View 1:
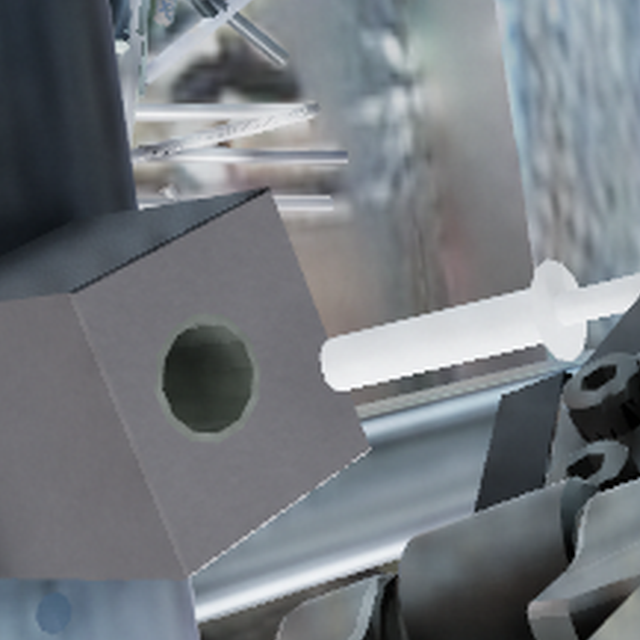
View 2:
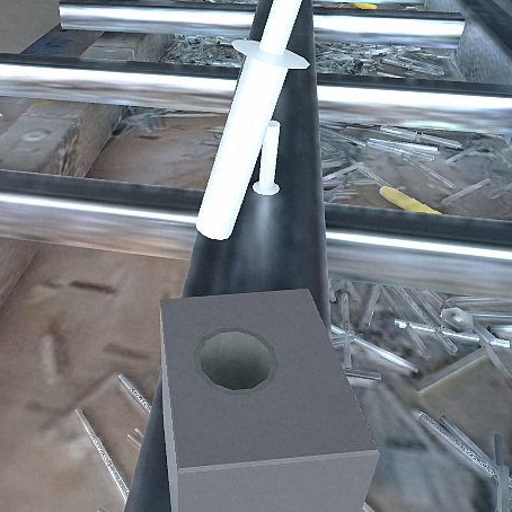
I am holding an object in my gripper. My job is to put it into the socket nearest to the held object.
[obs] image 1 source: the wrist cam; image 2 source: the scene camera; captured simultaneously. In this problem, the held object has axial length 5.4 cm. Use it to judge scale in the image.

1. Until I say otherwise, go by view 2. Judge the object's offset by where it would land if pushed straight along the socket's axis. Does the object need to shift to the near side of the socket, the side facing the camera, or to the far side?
near
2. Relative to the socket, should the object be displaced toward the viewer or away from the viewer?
Toward the viewer
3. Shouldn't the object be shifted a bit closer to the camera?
Yes
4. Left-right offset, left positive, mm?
4.1 mm
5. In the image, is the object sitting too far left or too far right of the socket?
Left
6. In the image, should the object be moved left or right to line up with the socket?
Right
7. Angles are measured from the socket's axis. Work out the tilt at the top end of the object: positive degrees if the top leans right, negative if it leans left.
+13°
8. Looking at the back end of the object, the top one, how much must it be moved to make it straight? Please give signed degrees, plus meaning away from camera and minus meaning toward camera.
-5°
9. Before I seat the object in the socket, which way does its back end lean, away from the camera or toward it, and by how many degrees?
Away from the camera, by 5 degrees.
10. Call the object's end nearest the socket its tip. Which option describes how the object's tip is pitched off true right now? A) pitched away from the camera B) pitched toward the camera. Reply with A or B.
B
